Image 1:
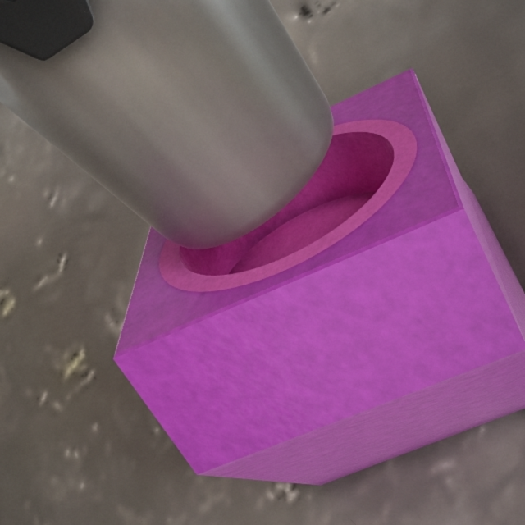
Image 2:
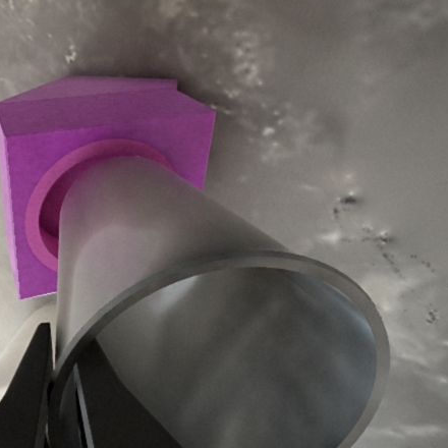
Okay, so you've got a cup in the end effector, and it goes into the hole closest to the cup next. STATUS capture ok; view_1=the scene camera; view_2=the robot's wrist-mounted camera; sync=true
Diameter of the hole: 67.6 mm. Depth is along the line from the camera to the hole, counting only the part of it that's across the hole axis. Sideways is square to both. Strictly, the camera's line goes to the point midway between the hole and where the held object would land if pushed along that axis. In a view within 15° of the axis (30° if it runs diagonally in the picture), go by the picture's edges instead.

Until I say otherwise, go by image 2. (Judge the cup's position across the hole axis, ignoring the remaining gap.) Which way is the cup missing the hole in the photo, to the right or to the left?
It's missing it to the right.
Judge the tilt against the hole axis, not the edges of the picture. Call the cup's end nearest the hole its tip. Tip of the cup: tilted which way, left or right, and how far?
5° to the right
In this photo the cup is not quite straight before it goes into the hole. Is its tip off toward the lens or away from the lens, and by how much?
Away from the lens, 12°
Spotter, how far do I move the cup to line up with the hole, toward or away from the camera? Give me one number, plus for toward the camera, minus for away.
-3 mm
